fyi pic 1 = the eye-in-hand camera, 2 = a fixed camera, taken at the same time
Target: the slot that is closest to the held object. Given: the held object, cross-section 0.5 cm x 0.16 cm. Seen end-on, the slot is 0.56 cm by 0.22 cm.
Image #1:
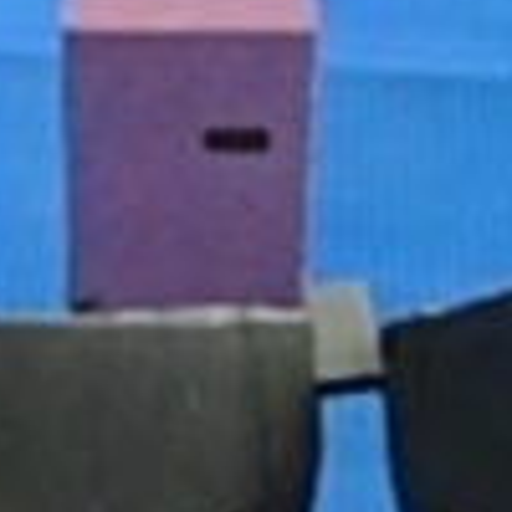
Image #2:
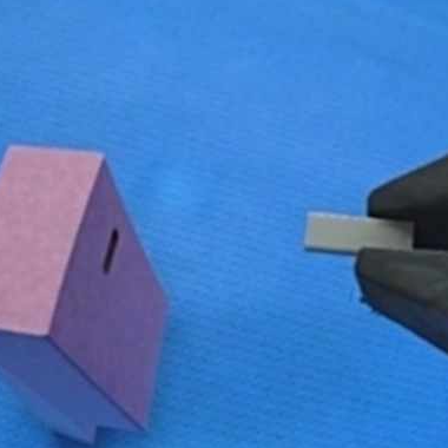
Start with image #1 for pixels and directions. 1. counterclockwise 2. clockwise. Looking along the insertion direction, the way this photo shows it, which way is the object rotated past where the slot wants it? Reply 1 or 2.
1
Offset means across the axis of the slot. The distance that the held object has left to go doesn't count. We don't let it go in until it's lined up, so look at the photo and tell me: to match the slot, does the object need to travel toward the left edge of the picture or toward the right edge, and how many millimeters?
Toward the left edge, 6.0 mm
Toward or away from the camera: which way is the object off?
Away from the camera
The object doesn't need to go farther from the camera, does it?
No, it doesn't.
